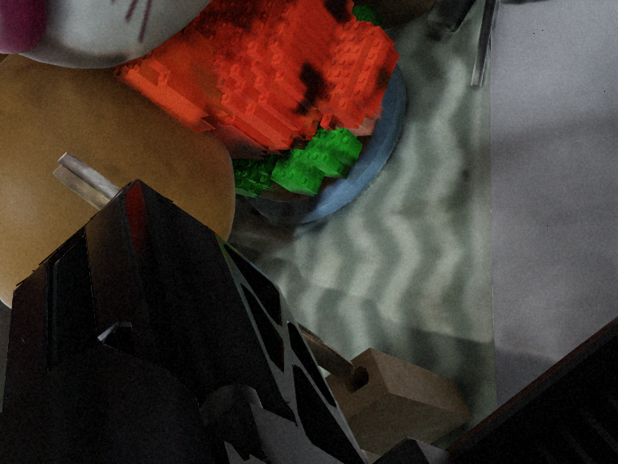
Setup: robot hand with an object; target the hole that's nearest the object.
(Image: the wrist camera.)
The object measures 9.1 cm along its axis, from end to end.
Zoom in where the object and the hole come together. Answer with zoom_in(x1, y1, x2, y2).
zoom_in(280, 320, 380, 420)
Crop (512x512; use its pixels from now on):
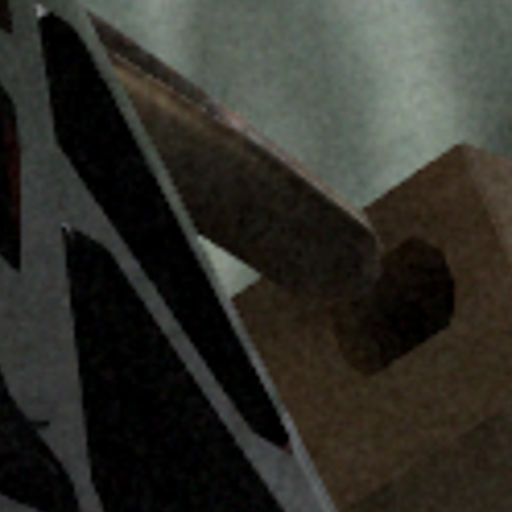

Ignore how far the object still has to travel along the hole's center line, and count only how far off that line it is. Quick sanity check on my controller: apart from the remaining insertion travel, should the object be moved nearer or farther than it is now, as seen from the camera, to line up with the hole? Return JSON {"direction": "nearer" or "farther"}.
{"direction": "nearer"}

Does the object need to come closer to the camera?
Yes.

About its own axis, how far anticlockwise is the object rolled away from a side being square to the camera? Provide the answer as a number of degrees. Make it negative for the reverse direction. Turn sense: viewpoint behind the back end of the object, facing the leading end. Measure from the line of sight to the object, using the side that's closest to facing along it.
-31.2

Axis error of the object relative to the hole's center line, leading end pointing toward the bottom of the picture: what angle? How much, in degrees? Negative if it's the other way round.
13.3

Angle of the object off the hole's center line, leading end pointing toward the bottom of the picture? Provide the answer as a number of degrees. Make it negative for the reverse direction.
13.3

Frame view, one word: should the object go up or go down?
down

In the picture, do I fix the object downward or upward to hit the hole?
Fix it downward in the picture.

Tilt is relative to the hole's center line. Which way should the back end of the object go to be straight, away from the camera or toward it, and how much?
Toward the camera, 8.9 degrees.

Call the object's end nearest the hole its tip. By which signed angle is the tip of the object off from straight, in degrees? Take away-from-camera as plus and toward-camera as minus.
-8.9°
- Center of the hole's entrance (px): [392, 306]
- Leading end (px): [362, 279]
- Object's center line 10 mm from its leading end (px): [246, 194]
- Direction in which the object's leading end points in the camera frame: [0.63, 0.56, 0.54]
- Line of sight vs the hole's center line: 34.3 deg

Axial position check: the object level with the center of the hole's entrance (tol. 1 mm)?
Yes
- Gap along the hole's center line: 0.4 mm
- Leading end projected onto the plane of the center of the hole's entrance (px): [366, 281]
